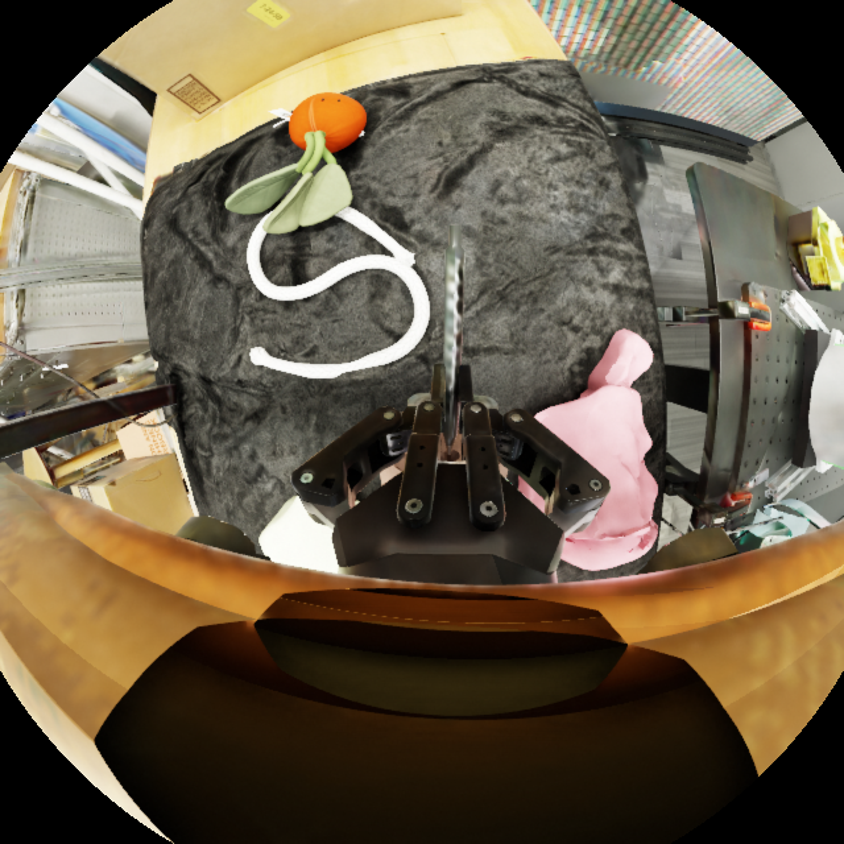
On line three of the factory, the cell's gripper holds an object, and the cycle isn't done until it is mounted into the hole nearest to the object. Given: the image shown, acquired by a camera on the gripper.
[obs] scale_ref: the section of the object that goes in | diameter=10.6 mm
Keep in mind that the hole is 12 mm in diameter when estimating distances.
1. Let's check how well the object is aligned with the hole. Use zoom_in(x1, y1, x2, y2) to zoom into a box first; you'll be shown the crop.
zoom_in(360, 360, 500, 500)
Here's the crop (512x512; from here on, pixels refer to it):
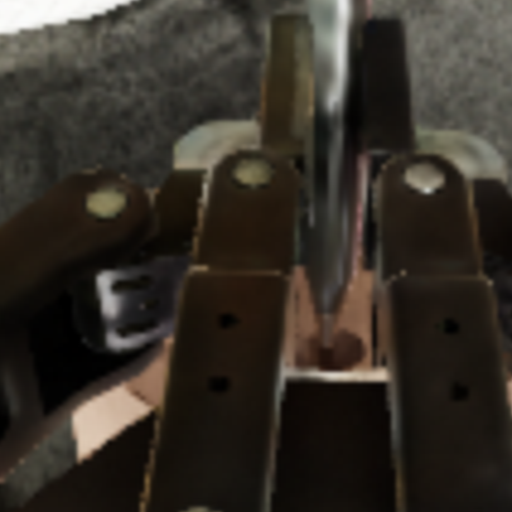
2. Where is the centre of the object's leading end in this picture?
[325, 344]
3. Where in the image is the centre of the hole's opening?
[334, 349]
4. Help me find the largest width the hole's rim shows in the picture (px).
64 px
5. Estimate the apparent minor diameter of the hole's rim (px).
42 px
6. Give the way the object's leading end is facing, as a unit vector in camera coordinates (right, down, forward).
[0.01, 0.81, 0.59]
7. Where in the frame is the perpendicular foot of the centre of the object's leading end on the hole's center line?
[334, 337]
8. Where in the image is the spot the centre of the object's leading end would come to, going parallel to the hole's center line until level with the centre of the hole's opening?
[325, 355]
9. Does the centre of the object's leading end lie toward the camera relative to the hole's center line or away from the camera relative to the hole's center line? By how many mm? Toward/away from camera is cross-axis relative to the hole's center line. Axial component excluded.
Toward, 1.9 mm
